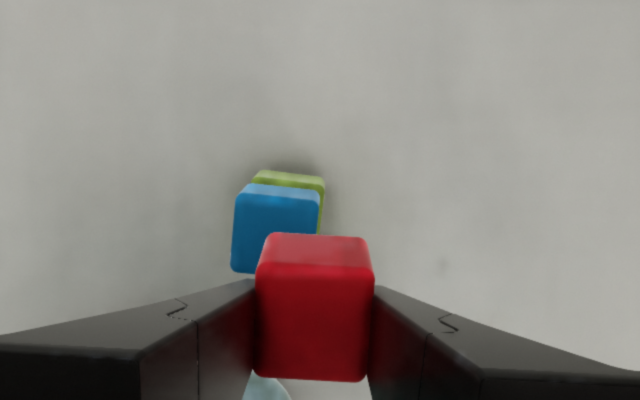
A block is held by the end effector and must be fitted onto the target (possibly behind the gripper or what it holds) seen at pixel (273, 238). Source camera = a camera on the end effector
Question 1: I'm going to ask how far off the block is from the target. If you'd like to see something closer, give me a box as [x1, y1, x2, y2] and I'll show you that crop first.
[120, 70, 450, 400]
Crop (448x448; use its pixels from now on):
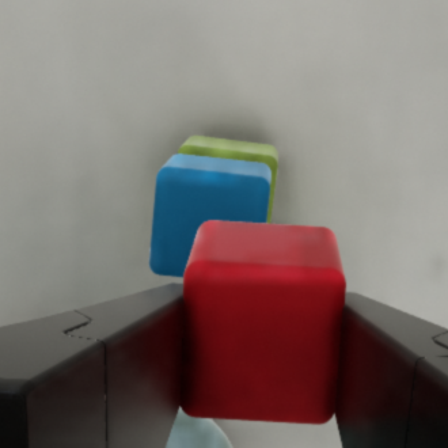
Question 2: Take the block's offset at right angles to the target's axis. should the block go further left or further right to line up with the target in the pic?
further left
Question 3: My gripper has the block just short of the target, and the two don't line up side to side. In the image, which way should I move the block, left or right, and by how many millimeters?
Left, 13 mm
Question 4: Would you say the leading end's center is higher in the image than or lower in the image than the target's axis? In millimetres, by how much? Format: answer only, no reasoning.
3 mm lower
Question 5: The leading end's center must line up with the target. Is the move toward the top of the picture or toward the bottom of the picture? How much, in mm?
3 mm up
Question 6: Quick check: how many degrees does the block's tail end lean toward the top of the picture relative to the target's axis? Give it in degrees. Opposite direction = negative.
-4
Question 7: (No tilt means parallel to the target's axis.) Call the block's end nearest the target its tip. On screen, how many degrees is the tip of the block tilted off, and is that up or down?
4°, up
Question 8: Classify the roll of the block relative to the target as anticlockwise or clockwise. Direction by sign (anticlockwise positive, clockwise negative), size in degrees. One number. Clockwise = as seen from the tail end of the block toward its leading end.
3
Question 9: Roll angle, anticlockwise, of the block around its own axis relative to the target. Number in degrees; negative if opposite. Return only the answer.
3
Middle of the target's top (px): (208, 228)
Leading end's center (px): (263, 287)
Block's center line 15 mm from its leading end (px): (262, 321)
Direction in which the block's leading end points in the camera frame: [0.01, -0.24, 0.97]
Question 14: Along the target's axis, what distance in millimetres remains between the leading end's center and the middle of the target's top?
Hard to tell when looking along the axis: probably 26 to 45 mm. A look from the side would settle it.
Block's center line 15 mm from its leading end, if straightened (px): (262, 314)
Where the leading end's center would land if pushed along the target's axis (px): (266, 239)
